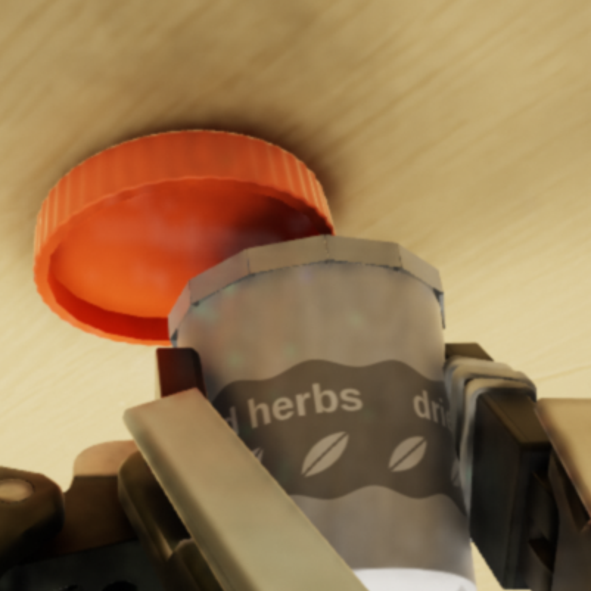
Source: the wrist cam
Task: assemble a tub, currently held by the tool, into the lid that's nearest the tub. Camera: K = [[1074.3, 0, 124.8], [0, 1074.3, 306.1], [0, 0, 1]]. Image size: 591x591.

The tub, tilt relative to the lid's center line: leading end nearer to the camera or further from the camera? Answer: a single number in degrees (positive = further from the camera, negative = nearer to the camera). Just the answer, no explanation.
-1
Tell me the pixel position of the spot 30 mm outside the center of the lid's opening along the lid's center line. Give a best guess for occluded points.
(203, 432)
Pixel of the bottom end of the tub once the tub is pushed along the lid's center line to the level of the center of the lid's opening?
(296, 269)
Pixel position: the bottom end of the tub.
(304, 310)
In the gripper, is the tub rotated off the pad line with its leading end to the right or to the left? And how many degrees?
left, 1°
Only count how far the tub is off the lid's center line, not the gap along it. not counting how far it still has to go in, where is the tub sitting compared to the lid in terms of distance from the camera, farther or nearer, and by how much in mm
farther, 4.4 mm
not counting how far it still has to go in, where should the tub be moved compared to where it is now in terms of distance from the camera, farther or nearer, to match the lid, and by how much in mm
nearer, 4.4 mm
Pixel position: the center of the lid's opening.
(185, 271)
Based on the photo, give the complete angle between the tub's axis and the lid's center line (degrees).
2°
